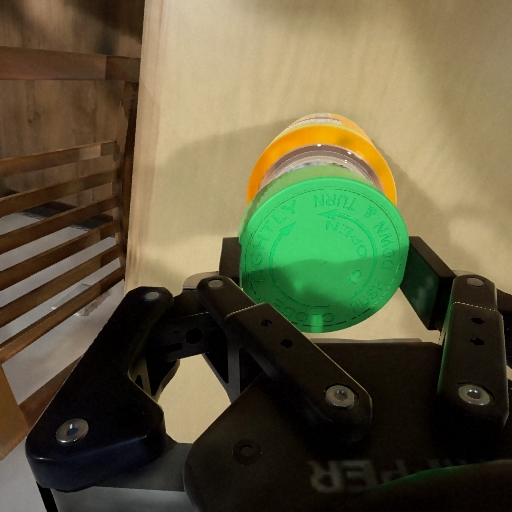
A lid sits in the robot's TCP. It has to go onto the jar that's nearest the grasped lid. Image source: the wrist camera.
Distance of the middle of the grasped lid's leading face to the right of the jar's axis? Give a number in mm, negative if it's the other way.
-0.1

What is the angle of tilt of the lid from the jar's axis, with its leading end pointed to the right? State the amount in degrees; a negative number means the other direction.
-11

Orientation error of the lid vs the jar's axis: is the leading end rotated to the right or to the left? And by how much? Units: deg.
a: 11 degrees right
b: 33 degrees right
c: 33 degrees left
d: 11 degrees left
d

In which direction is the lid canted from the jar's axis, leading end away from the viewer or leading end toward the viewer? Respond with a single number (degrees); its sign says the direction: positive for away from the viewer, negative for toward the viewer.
-1

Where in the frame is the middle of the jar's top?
(318, 222)

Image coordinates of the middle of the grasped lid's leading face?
(315, 244)

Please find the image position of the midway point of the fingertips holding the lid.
(316, 251)

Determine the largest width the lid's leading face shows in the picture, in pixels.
160

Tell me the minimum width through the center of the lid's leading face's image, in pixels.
143

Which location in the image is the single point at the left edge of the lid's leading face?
(236, 242)

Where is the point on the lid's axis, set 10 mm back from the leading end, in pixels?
(319, 253)

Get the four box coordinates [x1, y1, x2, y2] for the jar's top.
[259, 161, 381, 276]

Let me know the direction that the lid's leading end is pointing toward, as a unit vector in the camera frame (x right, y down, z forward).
[-0.02, -0.42, 0.91]

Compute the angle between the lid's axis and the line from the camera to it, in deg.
25

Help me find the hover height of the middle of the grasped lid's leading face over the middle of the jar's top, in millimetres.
30.1

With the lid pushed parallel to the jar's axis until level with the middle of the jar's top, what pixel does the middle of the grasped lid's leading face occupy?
(318, 223)
